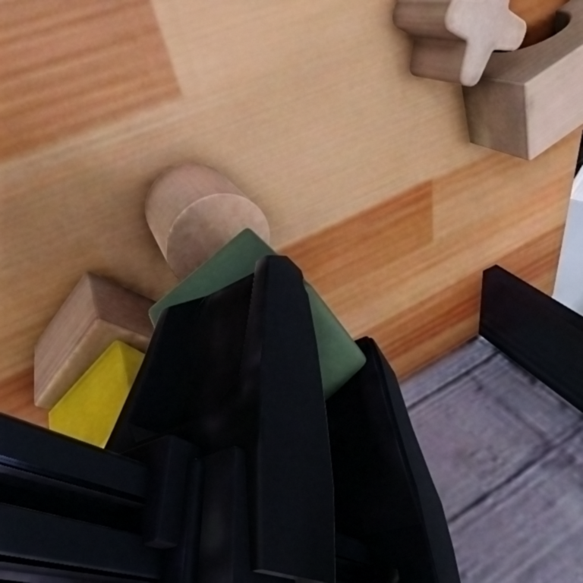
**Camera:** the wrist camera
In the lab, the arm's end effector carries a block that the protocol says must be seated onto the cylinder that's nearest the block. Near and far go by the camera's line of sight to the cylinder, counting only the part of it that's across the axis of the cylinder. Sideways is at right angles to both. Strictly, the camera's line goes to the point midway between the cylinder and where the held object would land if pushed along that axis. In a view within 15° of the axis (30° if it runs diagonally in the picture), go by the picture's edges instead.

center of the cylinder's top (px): (221, 246)
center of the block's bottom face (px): (232, 303)
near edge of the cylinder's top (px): (191, 203)
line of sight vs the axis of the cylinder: 31°
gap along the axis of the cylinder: 21 mm
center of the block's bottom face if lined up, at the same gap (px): (251, 284)
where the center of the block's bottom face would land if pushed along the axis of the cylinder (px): (205, 263)
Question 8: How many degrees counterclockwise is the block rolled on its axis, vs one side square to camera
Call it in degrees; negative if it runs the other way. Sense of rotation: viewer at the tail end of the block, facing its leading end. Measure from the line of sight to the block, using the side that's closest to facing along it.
8
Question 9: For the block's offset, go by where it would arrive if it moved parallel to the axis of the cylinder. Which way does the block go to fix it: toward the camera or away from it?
Toward the camera, 2 mm.
